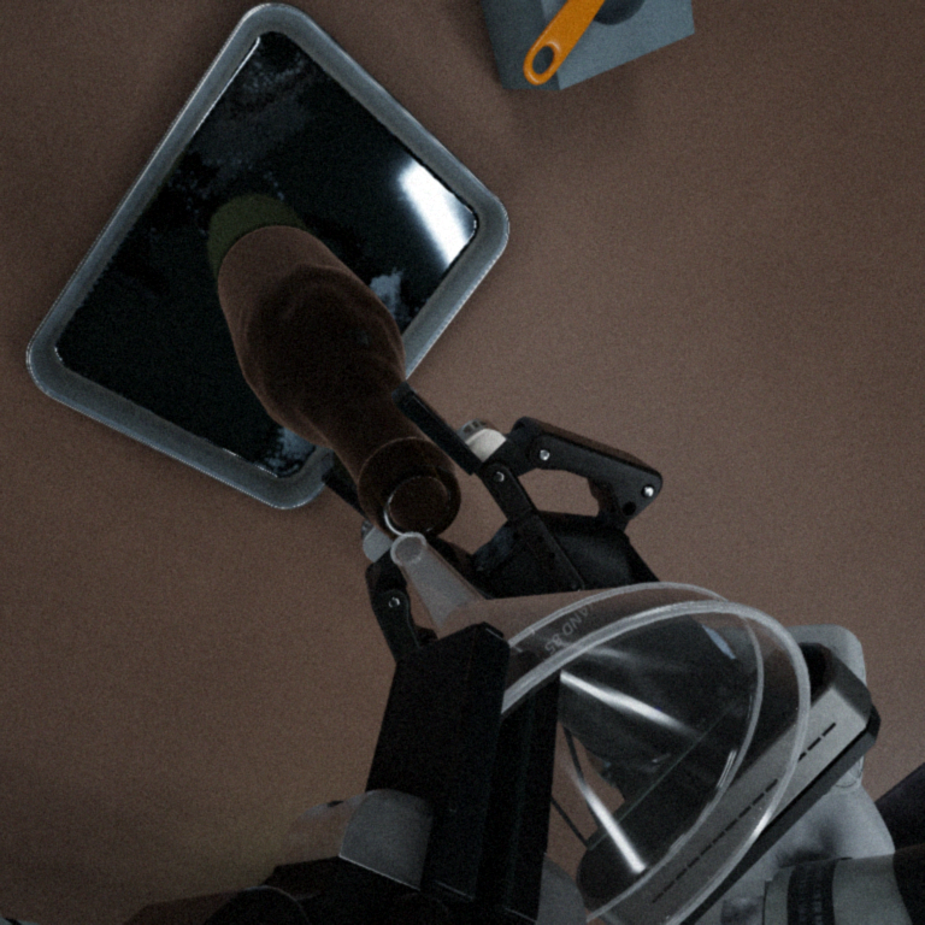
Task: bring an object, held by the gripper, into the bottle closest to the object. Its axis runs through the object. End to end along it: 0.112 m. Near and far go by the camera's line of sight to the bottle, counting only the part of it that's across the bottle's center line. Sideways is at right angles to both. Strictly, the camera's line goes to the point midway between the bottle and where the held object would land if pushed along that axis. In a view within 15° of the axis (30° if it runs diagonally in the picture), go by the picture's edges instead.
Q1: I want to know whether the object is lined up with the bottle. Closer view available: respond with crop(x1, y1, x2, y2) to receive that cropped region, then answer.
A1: crop(300, 460, 520, 680)
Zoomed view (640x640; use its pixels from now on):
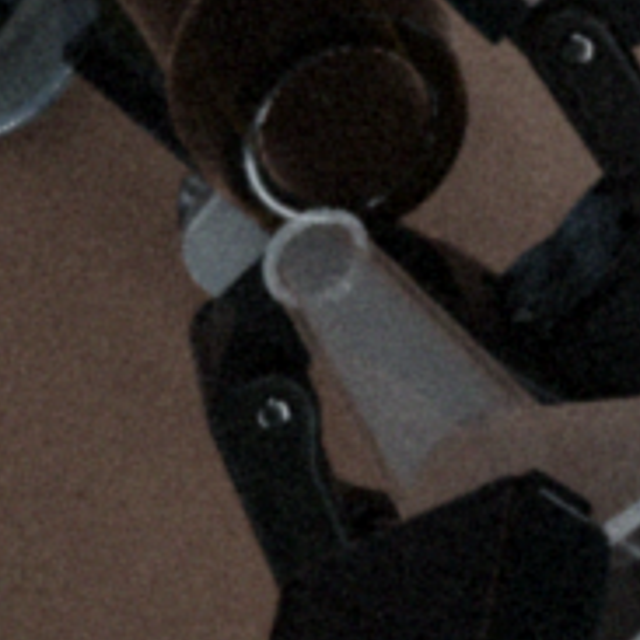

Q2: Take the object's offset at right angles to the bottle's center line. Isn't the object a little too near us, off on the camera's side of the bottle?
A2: No

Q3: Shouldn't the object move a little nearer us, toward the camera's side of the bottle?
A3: Yes

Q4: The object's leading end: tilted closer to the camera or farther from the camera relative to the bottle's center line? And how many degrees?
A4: Farther, 1 degree

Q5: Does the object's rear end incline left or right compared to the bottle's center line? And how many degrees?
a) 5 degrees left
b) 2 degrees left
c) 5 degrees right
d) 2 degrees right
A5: c

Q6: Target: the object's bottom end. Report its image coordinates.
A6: (313,255)

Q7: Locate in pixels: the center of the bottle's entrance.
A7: (350,132)

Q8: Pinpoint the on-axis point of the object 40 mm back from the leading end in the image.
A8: (469,460)

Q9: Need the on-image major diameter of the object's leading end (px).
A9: 114 px

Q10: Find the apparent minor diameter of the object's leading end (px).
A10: 90 px

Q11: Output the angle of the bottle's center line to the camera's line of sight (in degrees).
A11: 35 degrees

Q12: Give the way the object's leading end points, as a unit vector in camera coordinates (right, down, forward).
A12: [-0.43, -0.38, 0.82]

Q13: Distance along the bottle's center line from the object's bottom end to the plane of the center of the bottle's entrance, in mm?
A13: 4 mm

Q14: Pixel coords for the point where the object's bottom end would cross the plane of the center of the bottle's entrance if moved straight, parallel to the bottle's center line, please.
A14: (304,237)

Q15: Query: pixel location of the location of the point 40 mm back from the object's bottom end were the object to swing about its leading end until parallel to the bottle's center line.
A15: (438,484)

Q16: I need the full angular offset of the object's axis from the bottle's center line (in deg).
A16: 5 degrees
